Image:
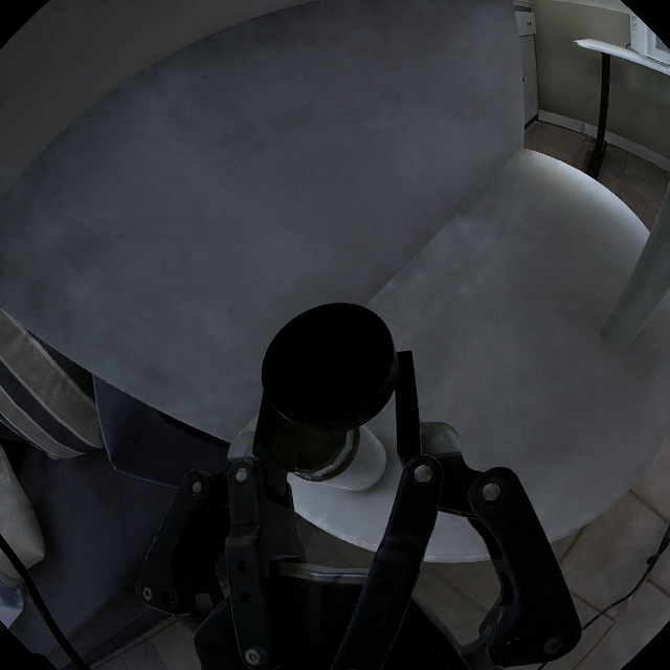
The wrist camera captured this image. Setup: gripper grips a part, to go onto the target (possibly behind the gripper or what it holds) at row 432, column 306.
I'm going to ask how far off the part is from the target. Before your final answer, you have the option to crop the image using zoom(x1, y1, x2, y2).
zoom(230, 290, 500, 560)
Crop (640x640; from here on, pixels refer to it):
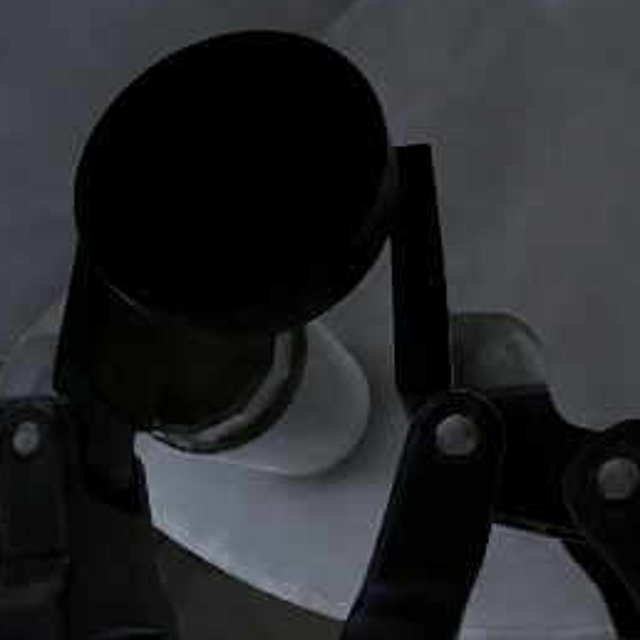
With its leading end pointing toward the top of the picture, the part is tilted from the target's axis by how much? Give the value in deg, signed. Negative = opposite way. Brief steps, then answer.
Leading end at (246, 196)
10 mm back along its center line: (223, 160)
If it were straight, that would be at (222, 165)
The difference has a component of 5.4 px toward the top of the picture
At about 6.49 px/mm, that's 5.4 / 6.49 = 0.8 mm
Its tail end leans asin(0.8 / 10) = 5° that way, so its leading end points toward the bottom of the picture
So: -5
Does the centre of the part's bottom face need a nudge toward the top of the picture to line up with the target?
No
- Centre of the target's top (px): (181, 337)
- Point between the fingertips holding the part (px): (268, 189)
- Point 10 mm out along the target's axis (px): (159, 323)
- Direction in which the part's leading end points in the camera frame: [0.31, 0.59, 0.75]
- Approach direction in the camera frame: [0.32, 0.52, 0.79]
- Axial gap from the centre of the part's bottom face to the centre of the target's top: 34.5 mm
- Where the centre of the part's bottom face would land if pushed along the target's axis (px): (304, 272)
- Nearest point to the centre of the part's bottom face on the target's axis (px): (92, 280)
